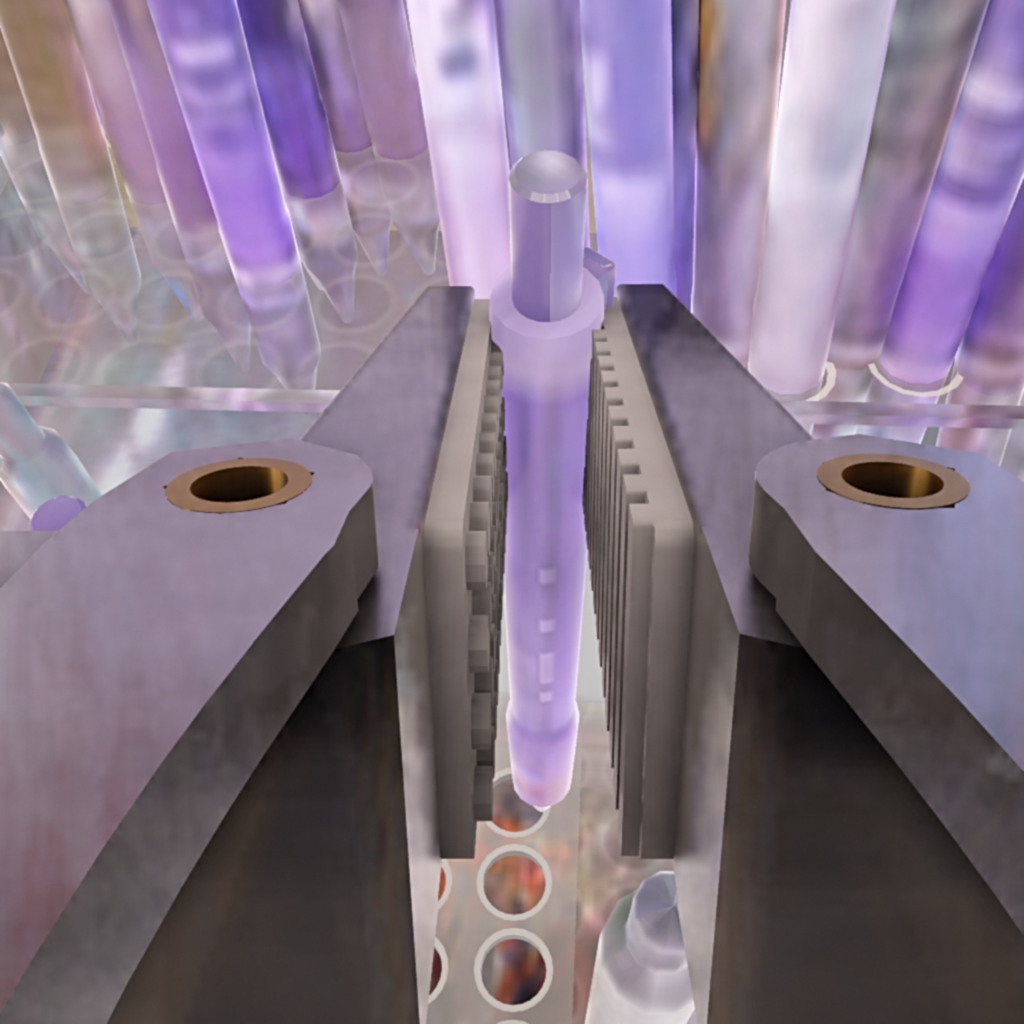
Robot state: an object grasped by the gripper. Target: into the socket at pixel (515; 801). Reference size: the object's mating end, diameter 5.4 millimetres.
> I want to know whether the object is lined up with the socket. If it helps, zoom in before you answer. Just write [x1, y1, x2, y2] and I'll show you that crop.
[430, 690, 650, 910]
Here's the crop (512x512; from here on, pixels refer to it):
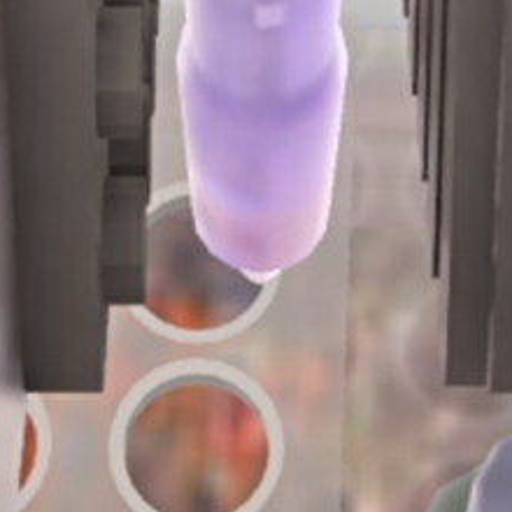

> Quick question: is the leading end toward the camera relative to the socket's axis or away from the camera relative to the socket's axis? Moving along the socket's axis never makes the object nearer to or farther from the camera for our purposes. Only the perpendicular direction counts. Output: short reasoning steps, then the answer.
Leading end at (259, 275), socket at (198, 260)
Gap along the axis ≈ 0.7 mm
Pushed straight in, it lands at (260, 278)
Its miss has a component of 22.0 px toward the camera
Scale that way ≈ 11.92 px/mm
Offset = 22.0 / 11.92 = 1.8 mm
=> Toward

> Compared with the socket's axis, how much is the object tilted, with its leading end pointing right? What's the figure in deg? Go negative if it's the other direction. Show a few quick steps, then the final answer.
Leading end at (259, 275)
30 mm back along its center line: (261, 136)
If it were straight, that would be at (256, 127)
The difference has a component of 4.3 px right
At about 14.02 px/mm, that's 4.3 / 14.02 = 0.3 mm
Its rear end leans asin(0.3 / 30) = 1° that way, so its leading end points left
=> -1

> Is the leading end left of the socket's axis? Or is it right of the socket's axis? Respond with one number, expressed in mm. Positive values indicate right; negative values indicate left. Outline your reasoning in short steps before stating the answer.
Leading end at (259, 275), socket at (198, 260)
Gap along the axis ≈ 0.7 mm
Pushed straight in, it lands at (260, 278)
Its miss has a component of 60.8 px right
Scale that way ≈ 12.24 px/mm
Offset = 60.8 / 12.24 = 5.0 mm
=> 5.0

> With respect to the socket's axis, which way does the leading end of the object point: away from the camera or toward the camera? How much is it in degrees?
1° away
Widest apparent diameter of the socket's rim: 141 px
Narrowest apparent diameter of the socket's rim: 136 px
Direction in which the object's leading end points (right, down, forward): [0.02, 0.56, 0.83]
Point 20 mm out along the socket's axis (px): (190, 164)
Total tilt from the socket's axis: 2°
